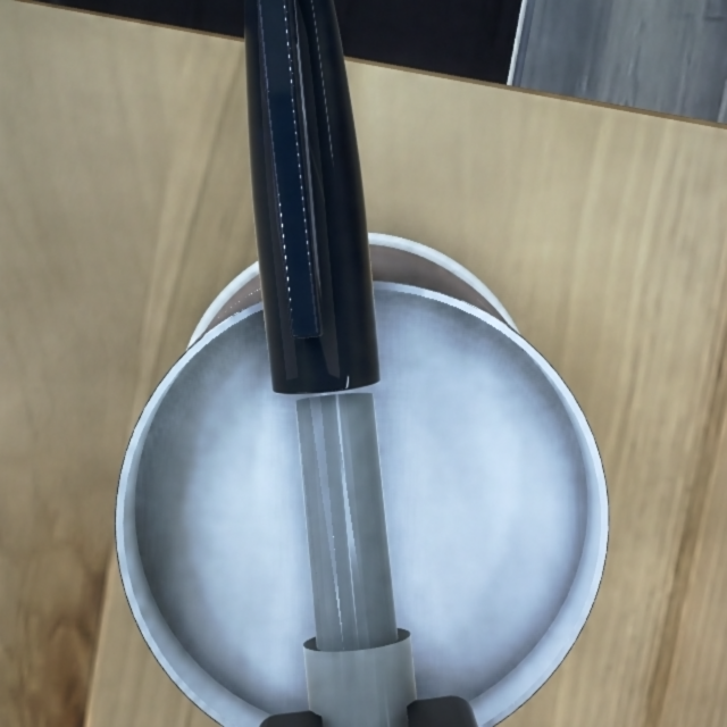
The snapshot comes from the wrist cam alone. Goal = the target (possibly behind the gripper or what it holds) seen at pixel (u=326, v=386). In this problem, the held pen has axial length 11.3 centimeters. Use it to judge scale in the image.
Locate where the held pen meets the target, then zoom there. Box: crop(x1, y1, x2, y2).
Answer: crop(90, 340, 460, 710)
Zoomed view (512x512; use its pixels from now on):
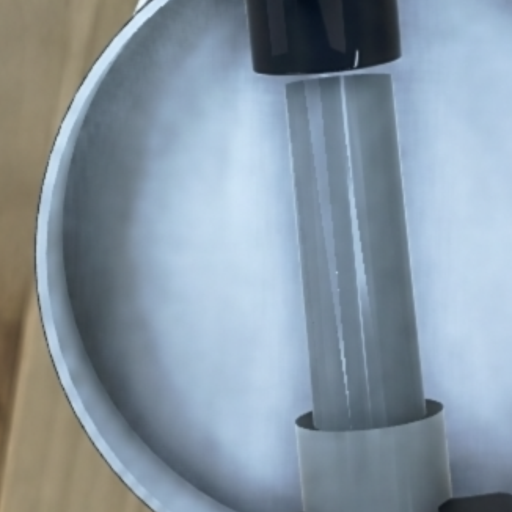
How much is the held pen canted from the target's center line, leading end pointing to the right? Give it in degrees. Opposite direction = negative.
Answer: 0
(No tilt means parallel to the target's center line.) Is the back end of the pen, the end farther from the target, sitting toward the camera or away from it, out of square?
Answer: Toward the camera
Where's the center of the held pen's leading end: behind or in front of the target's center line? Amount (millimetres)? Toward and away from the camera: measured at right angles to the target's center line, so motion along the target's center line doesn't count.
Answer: 0 mm
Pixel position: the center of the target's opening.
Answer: [328, 65]
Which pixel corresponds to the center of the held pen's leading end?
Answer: [338, 80]
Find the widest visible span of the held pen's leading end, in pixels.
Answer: 109 px
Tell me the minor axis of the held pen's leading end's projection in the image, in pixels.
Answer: 9 px
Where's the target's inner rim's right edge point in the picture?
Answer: [390, 59]
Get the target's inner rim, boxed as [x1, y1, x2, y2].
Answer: [265, 57, 390, 74]
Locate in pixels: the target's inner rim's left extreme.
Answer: [264, 71]
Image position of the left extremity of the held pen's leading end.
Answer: [283, 85]
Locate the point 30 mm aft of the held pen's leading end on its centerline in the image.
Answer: [373, 456]
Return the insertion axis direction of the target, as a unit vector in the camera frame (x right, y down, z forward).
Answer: [-0.09, -0.99, -0.08]
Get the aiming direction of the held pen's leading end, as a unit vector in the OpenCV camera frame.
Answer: [-0.10, -0.99, 0.12]
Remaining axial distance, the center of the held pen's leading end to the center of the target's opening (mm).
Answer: 1 mm
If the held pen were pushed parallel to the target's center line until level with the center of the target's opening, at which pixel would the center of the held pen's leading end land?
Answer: [336, 64]
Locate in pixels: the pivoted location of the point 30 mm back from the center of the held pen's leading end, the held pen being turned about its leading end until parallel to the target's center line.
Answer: [372, 433]
